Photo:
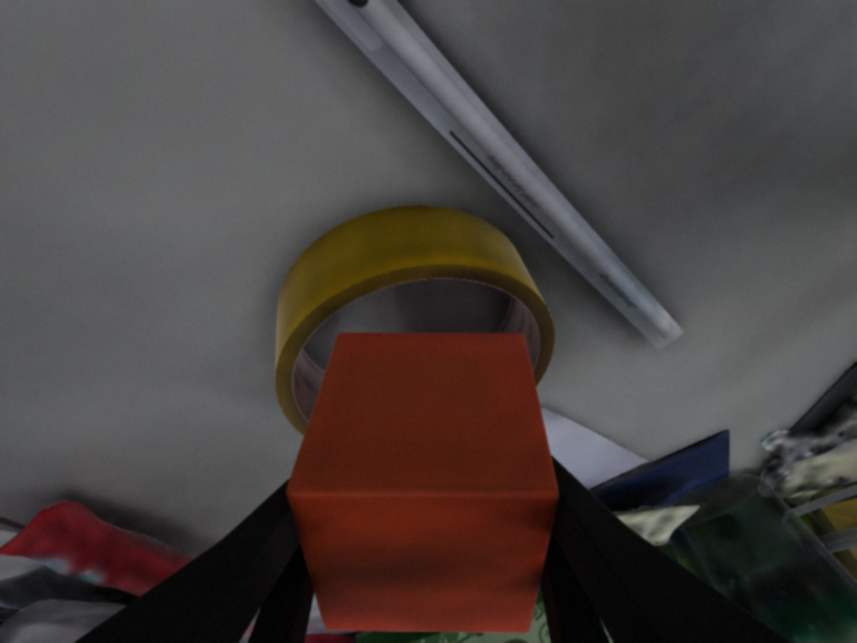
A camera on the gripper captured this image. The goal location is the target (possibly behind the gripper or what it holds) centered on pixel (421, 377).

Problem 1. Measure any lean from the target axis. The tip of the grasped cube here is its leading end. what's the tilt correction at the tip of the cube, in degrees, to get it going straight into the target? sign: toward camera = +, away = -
+11°
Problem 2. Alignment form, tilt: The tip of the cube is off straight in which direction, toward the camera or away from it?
The tip is off straight by 11° away from the camera.
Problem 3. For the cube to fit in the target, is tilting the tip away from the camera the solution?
No
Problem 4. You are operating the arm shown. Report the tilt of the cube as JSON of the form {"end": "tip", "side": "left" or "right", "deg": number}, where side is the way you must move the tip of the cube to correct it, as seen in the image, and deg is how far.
{"end": "tip", "side": "left", "deg": 11}
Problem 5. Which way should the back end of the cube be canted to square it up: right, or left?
It should be canted right.
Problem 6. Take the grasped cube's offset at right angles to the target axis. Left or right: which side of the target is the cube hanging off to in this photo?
right
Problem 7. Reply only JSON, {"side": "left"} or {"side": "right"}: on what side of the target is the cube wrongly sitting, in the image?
{"side": "right"}
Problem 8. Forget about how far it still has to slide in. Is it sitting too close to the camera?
Yes
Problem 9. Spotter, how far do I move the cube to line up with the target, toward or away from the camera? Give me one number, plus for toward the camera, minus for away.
-3.5 mm
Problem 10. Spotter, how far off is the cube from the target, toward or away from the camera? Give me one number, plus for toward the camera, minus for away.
+3.5 mm
